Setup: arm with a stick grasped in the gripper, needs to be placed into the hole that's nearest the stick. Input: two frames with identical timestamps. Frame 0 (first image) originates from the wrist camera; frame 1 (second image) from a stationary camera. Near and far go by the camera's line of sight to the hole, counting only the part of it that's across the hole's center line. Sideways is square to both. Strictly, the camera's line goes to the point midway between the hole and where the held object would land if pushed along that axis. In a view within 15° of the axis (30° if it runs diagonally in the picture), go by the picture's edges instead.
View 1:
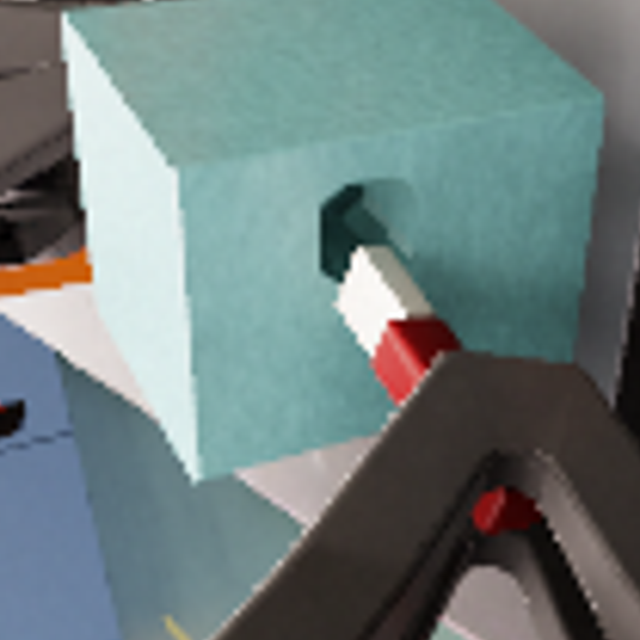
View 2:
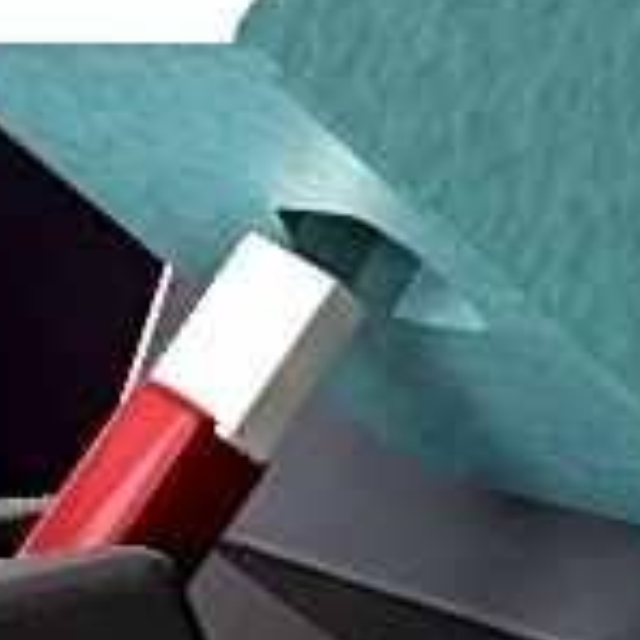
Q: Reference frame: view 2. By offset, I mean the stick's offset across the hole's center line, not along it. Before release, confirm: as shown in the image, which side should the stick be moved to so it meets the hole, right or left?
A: Right
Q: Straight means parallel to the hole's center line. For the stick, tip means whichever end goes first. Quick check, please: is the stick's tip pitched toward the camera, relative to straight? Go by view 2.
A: Yes
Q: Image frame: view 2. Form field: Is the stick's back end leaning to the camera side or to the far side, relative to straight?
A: The back end leans 10° to the far side.
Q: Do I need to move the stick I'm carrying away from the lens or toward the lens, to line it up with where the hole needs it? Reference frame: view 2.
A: I need to move it toward the lens.
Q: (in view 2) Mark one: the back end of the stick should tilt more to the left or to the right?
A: right
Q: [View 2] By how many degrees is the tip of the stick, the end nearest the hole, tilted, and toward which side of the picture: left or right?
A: 3° to the right
